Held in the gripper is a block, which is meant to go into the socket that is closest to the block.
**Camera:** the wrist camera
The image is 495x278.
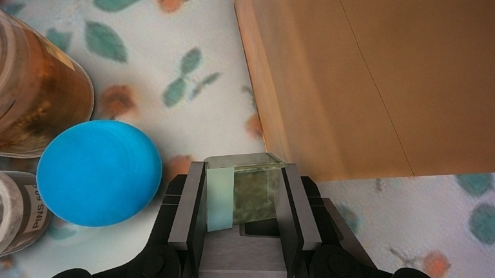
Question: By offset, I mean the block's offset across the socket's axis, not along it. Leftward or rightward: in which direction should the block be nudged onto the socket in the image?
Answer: Rightward

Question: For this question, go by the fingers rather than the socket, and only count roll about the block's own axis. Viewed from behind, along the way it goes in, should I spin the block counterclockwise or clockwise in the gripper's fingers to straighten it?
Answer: clockwise

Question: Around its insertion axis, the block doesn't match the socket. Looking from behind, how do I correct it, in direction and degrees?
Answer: Clockwise by 16.3°

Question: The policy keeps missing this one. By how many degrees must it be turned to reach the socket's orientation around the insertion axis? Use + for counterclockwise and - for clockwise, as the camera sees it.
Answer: -16.3°

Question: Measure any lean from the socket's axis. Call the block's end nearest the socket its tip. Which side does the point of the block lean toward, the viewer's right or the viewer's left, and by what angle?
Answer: The viewer's right, 2.0°
